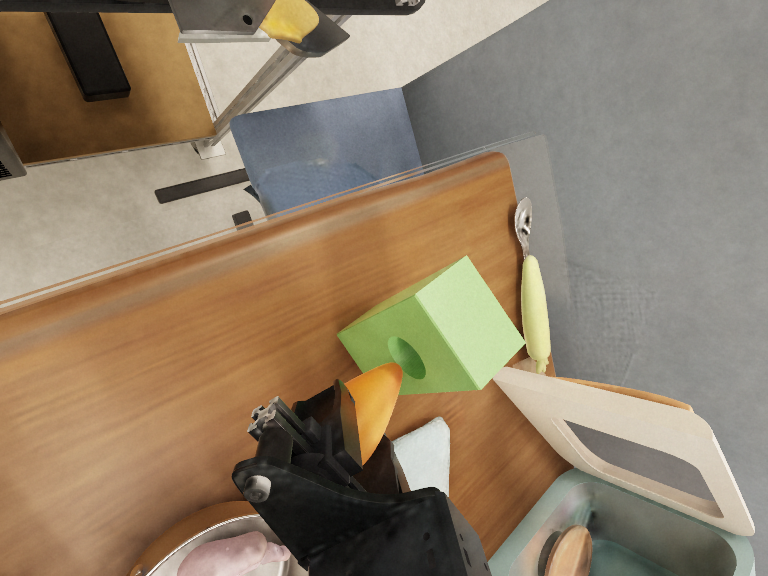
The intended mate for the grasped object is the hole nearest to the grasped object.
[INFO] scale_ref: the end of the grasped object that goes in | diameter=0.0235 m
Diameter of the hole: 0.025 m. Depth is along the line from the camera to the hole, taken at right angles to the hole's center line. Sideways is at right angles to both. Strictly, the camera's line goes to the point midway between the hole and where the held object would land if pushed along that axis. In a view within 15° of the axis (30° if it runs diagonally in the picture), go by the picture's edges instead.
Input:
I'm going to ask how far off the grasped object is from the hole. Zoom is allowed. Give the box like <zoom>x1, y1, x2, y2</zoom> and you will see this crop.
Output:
<zoom>340, 320, 450, 430</zoom>
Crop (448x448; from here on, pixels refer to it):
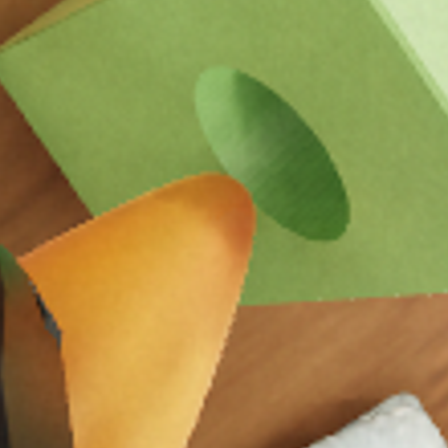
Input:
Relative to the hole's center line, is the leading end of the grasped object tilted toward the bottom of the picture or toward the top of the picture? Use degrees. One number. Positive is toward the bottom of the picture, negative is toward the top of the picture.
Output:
-8
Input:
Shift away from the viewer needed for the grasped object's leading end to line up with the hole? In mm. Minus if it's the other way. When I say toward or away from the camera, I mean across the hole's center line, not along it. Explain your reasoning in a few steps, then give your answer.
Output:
Leading end at (239, 184), hole at (269, 155)
Gap along the axis ≈ 4.0 mm
Pushed straight in, it lands at (263, 164)
Its miss has a component of 11.1 px away from the viewer
Scale that way ≈ 3.66 px/mm
Offset = 11.1 / 3.66 = 3.0 mm
Answer: -3.0
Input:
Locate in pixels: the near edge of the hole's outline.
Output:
(306, 123)
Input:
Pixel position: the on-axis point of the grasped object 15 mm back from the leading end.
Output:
(160, 276)
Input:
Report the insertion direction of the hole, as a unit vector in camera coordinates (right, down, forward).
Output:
[0.71, -0.50, 0.49]
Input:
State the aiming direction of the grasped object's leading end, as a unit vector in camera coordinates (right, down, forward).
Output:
[0.62, -0.60, 0.51]
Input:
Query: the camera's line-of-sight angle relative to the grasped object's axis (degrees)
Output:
66
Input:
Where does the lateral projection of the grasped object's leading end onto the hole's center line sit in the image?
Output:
(245, 175)
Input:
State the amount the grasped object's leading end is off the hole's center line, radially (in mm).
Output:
3.1
